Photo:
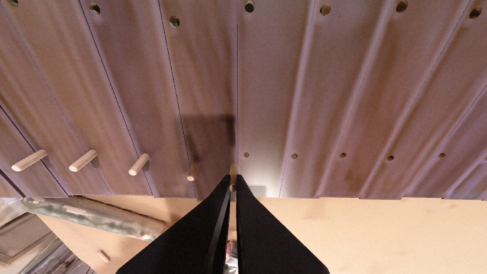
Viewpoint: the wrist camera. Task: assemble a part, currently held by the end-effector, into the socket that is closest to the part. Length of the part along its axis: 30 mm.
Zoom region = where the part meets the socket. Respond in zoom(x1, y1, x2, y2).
zoom(190, 130, 290, 230)
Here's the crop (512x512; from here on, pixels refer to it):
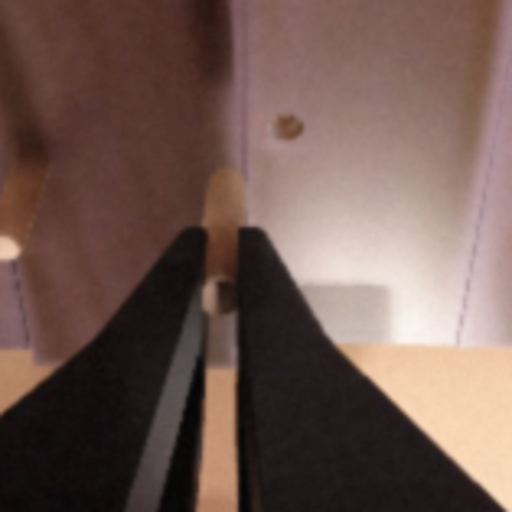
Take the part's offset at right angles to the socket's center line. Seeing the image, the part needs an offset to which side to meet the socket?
The right
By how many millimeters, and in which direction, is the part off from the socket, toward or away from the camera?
3.3 mm away from the camera
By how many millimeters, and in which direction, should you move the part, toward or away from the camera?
3.3 mm toward the camera
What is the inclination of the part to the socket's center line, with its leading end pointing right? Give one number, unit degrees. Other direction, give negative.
-1
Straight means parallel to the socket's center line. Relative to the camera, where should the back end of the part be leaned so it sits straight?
Away from the camera
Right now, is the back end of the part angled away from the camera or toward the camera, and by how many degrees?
Toward the camera, 15 degrees
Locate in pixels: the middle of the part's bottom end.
(227, 182)
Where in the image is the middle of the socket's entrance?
(285, 127)
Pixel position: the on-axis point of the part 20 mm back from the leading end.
(222, 252)
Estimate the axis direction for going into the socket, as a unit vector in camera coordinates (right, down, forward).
[0.00, -0.52, 0.86]
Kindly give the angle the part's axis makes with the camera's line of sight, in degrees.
26
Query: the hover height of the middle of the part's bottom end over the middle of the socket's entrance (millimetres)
9.6
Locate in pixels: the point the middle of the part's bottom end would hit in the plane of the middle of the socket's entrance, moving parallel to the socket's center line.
(230, 142)
